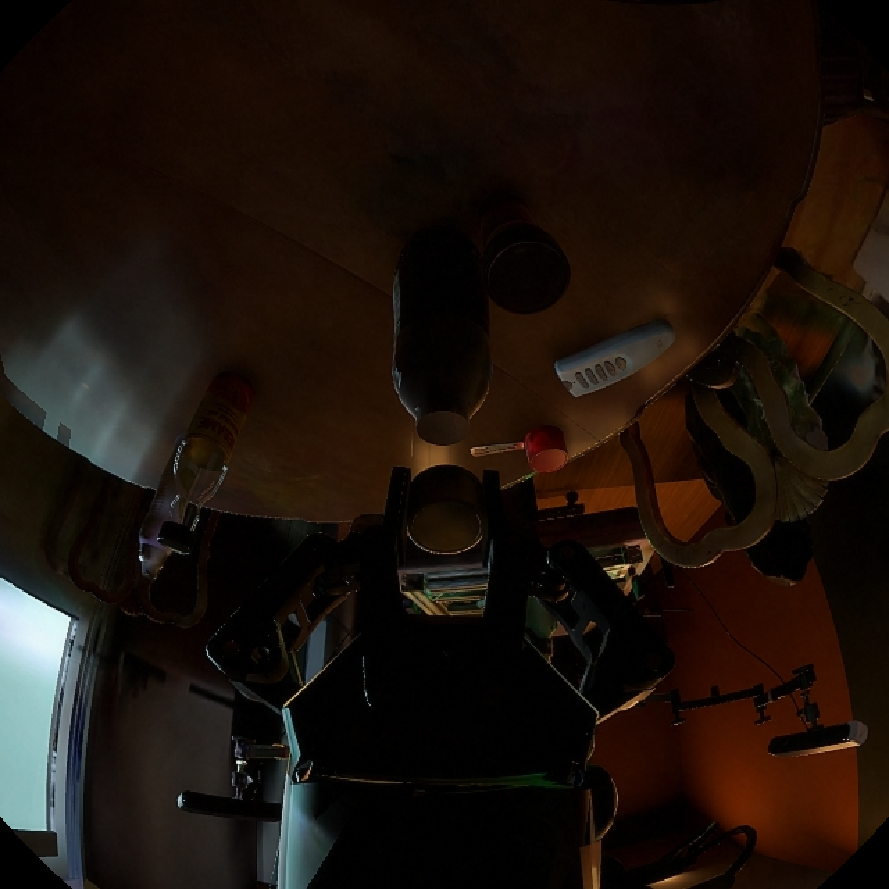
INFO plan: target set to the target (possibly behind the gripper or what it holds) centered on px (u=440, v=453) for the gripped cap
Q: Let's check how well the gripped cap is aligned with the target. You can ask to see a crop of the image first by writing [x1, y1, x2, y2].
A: [390, 410, 550, 570]
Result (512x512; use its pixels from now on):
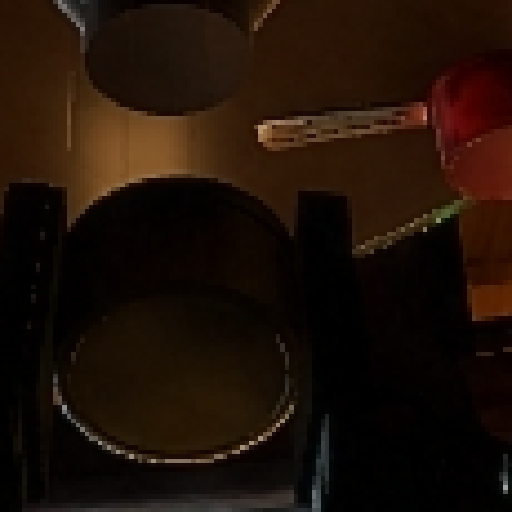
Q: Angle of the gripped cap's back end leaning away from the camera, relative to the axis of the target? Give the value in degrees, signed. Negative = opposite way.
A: -18
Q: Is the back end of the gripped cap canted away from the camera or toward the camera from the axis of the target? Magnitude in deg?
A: 18° toward
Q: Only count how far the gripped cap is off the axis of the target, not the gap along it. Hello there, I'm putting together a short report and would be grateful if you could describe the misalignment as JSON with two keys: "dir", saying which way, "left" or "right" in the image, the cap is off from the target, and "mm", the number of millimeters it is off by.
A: {"dir": "right", "mm": 2}
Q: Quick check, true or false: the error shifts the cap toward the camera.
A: False
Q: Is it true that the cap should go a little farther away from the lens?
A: No
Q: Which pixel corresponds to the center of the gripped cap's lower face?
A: (177, 275)
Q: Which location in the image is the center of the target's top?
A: (162, 139)
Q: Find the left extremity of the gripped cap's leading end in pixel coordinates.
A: (53, 276)
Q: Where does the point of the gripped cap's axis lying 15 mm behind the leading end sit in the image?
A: (178, 351)
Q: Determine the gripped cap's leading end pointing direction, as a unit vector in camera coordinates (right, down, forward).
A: [-0.01, -0.54, 0.84]
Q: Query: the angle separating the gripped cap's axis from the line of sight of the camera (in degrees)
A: 40
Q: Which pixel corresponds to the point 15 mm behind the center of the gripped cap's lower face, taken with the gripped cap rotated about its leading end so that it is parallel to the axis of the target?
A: (178, 373)
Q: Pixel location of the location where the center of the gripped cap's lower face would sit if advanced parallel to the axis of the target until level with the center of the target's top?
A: (176, 171)
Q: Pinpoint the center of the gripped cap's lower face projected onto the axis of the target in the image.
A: (162, 245)
